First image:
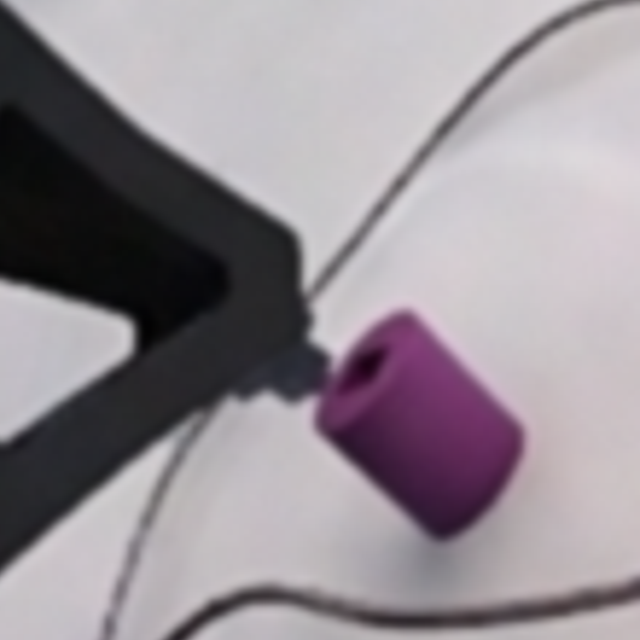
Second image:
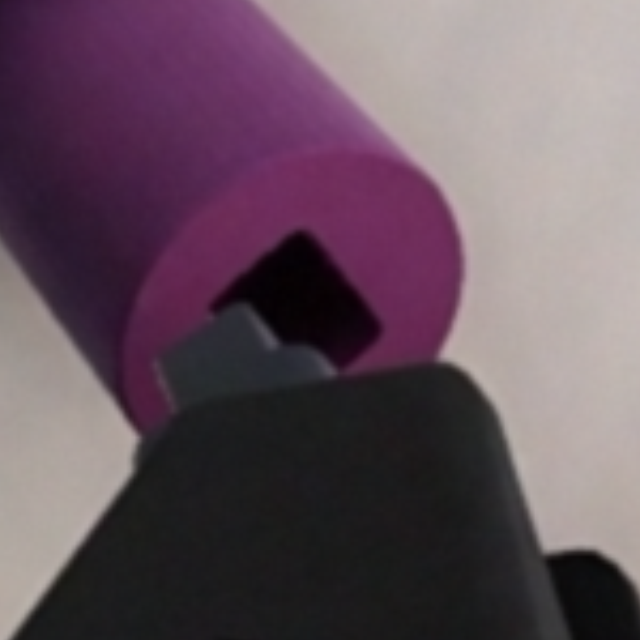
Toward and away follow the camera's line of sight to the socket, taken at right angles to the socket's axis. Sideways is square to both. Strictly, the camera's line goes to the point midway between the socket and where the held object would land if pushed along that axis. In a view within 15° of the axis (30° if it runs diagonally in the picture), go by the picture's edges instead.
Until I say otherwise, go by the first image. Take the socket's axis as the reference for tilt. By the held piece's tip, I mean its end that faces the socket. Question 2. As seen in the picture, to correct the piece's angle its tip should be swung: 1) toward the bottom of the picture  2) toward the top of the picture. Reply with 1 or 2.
1
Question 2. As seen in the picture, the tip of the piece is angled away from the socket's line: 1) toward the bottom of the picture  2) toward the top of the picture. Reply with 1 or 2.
2
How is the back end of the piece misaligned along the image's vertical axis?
Tilted down
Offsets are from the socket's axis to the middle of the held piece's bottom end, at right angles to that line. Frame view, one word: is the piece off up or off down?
down
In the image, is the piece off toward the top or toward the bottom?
Bottom
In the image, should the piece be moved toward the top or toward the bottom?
Top
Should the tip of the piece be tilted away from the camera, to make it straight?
No
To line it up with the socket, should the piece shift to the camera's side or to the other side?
the camera's side
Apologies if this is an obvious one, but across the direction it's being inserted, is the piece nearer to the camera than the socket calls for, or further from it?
further
